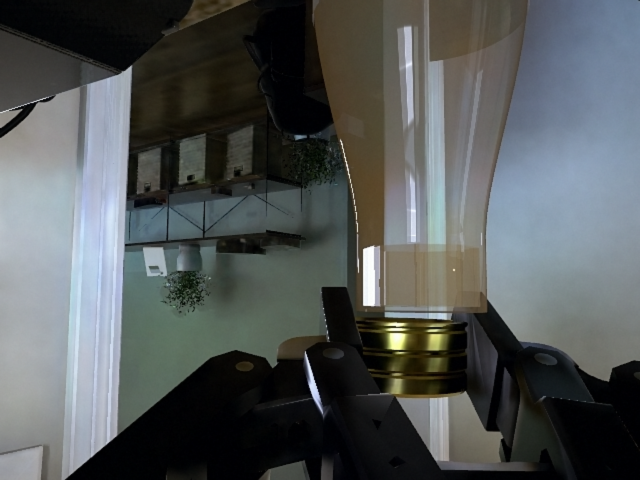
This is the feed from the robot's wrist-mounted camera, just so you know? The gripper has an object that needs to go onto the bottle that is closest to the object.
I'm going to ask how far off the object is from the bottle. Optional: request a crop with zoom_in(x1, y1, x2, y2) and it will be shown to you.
zoom_in(260, 170, 540, 450)
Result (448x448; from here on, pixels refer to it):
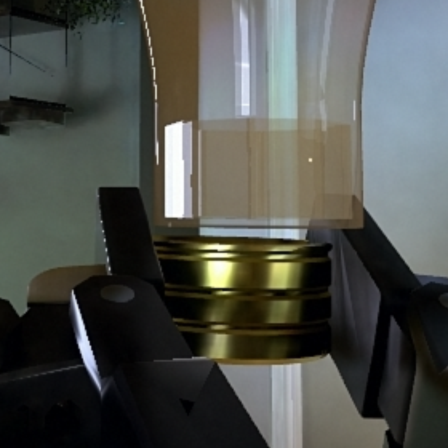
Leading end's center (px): [230, 239]
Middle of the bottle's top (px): [256, 225]
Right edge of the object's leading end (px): [332, 242]
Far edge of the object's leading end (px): [231, 236]
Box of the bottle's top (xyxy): [153, 223, 363, 229]
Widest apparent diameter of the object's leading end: 201 px
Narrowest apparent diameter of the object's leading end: 8 px
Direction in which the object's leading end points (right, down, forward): [0.02, -1.00, 0.10]
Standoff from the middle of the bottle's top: 2.8 mm
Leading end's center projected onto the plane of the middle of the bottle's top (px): [230, 223]
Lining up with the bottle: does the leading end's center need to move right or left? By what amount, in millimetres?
Right, 4.3 mm
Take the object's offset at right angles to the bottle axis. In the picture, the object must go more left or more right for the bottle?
More right
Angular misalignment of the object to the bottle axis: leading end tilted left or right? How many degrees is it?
Right, 0.9°
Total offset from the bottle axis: 16.2 mm
